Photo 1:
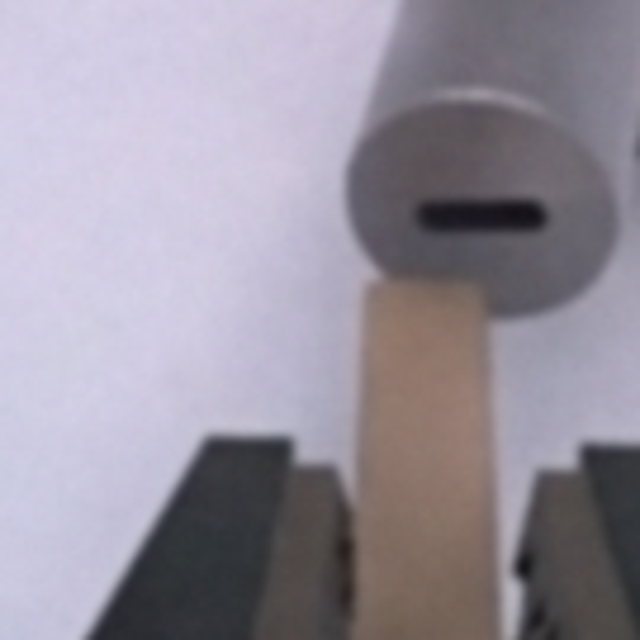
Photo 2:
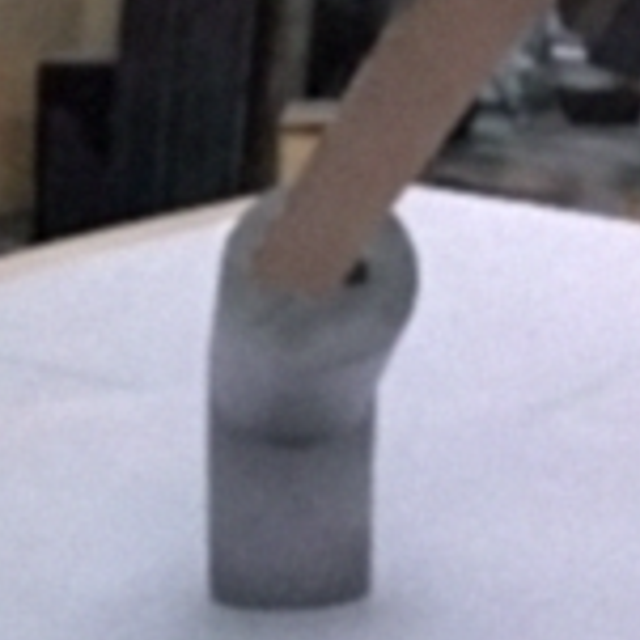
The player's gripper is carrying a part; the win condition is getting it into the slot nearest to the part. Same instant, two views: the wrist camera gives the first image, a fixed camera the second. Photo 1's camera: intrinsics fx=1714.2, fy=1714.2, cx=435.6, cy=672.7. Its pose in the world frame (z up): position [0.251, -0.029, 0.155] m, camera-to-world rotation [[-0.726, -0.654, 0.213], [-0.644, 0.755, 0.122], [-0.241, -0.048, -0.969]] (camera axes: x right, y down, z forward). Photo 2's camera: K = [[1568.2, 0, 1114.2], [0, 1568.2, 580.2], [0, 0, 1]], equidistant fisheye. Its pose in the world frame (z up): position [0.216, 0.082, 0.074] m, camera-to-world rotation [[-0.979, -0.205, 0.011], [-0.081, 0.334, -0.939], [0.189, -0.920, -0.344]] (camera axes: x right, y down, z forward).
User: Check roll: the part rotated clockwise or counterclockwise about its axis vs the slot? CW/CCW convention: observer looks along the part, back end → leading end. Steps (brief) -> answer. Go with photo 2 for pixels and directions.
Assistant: Across its leading end, its midline runs from (242, 271) to (330, 298)
Matched to the slot, that would run from (241, 280) to (330, 289)
So it's rolled about 12° clockwise
Answer: clockwise

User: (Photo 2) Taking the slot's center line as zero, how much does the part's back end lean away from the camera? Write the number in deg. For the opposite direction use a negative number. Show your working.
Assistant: If it were straight, the part would be seen about 21° from end-on
It's seen about 32° from end-on
Its back end leans 32 - 21 = 11° farther from the camera, so its leading end points closer to the camera
Answer: 11

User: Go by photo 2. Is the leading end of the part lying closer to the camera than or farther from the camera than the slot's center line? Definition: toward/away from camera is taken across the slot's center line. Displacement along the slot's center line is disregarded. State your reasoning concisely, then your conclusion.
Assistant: Photo 2: leading end at (286, 284), slot at (321, 271)
Photo 1: leading end at (425, 288), slot at (480, 216)
Let g be the gap along the axis, d the offset away from photo 2's camera, and s the offset to the right in photo 2
s ≈ -2.7 mm
In photo 2 it looks -2.0 mm out along the axis: 0.37 g + 0.93 d + 0.02 s = -2.0
In photo 1 it looks 5.5 mm out along the axis: 0.65 g - 0.76 d - 0.05 s = 5.5
Solving: g = 4.0 mm, d = -3.7 mm
Answer: closer
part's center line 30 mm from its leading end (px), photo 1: (426, 588)
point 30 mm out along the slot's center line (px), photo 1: (398, 556)
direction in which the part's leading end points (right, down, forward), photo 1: [-0.01, -0.72, 0.70]
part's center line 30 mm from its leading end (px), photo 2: (408, 97)
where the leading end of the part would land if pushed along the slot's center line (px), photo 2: (282, 300)
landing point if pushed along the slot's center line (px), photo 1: (435, 249)

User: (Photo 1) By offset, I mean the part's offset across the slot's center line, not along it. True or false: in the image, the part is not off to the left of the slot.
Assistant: False

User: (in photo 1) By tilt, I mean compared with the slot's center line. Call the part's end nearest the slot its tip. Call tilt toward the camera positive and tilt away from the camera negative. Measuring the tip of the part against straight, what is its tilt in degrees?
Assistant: -11°
